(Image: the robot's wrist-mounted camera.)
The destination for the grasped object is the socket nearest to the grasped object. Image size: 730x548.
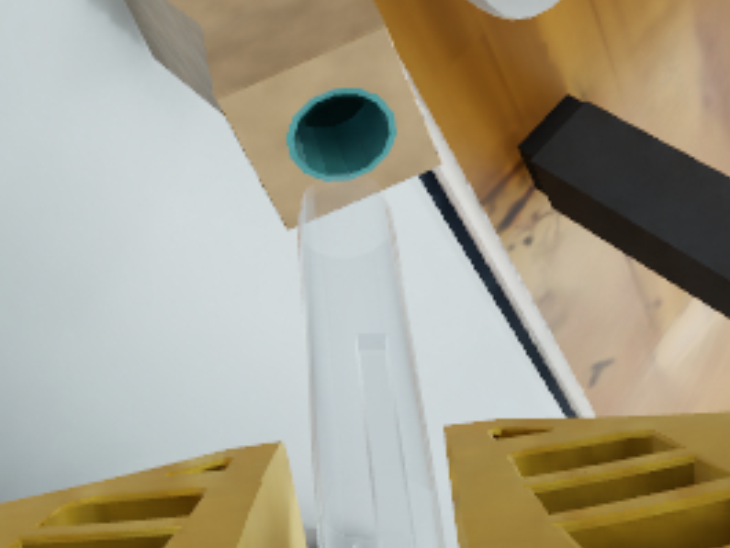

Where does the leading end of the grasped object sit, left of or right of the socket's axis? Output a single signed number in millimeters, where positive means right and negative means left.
-2.7
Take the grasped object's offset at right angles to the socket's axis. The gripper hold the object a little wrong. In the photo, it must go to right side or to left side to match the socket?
Right side
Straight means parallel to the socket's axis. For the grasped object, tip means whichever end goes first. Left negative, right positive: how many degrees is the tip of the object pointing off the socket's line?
8°
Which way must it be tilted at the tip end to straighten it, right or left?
left
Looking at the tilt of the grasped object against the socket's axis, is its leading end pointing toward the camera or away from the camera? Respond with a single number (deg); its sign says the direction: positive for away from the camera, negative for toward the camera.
0
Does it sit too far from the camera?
Yes.
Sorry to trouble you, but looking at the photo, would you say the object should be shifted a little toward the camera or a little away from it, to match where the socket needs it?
toward
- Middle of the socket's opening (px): [342, 135]
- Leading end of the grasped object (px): [343, 206]
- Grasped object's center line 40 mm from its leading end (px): [373, 467]
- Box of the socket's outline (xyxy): [294, 94, 388, 175]
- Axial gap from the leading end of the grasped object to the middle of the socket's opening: 9.7 mm
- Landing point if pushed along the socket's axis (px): [329, 162]
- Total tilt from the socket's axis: 8°
